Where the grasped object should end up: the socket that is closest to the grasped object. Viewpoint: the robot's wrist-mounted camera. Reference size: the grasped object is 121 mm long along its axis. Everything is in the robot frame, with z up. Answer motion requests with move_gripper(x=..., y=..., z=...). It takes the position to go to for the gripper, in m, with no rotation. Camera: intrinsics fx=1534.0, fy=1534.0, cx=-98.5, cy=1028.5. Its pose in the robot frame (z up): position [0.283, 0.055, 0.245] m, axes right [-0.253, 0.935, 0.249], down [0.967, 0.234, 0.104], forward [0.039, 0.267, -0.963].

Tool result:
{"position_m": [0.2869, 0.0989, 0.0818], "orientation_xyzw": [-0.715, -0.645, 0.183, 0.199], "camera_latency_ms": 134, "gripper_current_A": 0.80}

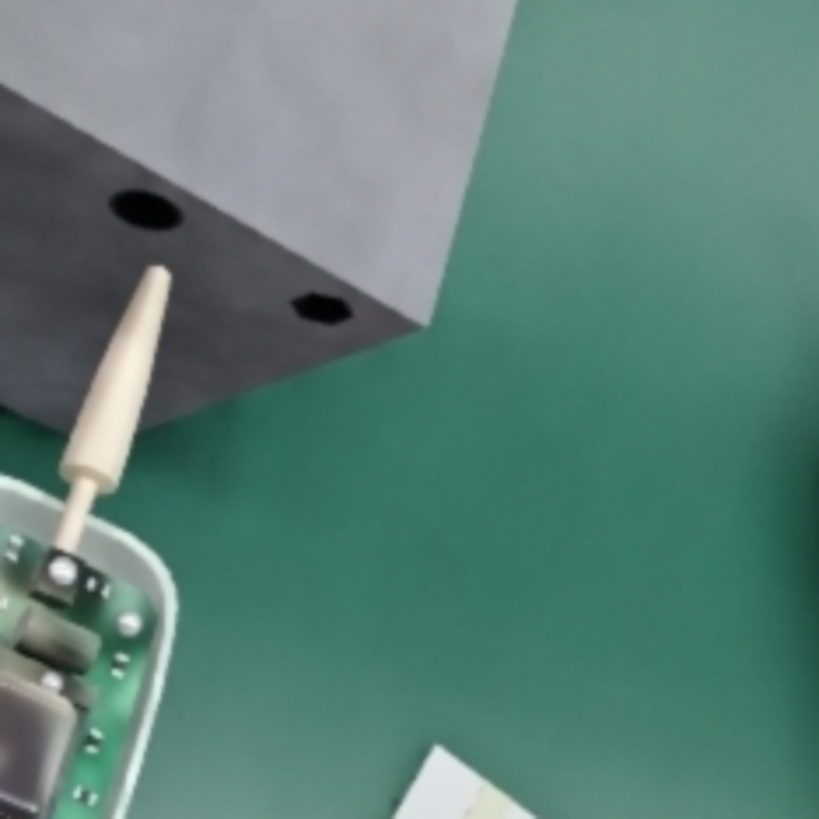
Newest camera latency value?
134 ms
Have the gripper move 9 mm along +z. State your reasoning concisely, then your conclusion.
Now at [0.2869, 0.0989, 0.0818]
Move by [0.0000, 0.0000, 0.0090]
x: 0.2869 + 0.0000 = 0.2869
y: 0.0989 + 0.0000 = 0.0989
z: 0.0818 + 0.0090 = 0.0908
So: move_gripper(x=0.2869, y=0.0989, z=0.0908)
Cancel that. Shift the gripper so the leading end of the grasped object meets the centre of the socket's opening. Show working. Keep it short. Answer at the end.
Now at [0.2869, 0.0989, 0.0818]
Move by [-0.0091, -0.0013, -0.0063]
x: 0.2869 - 0.0091 = 0.2778
y: 0.0989 - 0.0013 = 0.0976
z: 0.0818 - 0.0063 = 0.0755
So: move_gripper(x=0.2778, y=0.0976, z=0.0755)
